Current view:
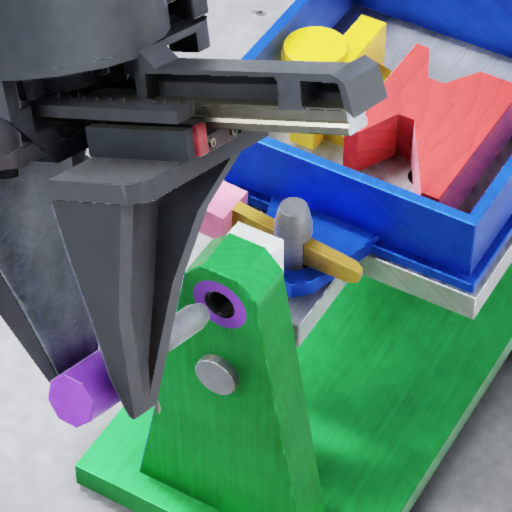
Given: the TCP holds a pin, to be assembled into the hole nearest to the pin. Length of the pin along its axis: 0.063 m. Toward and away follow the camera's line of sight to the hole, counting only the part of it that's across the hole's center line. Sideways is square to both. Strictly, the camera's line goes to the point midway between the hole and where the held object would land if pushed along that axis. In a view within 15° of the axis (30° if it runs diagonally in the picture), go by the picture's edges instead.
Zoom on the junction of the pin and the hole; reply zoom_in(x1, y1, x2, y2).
zoom_in(150, 230, 300, 380)
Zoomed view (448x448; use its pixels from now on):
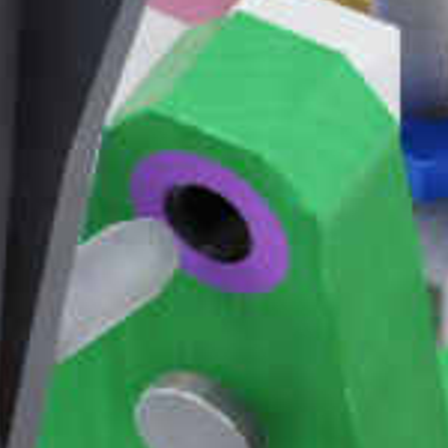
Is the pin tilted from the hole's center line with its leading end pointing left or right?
right
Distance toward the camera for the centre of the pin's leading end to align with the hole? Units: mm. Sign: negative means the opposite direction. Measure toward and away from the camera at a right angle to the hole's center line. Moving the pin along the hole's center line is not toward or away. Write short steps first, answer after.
Leading end at [154, 246], hole at [208, 222]
Gap along the axis ≈ 8.0 mm
Pushed straight in, it lands at [196, 192]
Its miss has a component of 15.8 px toward the camera
Scale that way ≈ 6.0 px/mm
Offset = 15.8 / 6.0 = 2.6 mm
=> -2.6
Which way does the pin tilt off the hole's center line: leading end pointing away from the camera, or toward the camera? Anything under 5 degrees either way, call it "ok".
away
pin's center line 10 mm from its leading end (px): [97, 284]
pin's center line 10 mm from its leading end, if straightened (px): [101, 314]
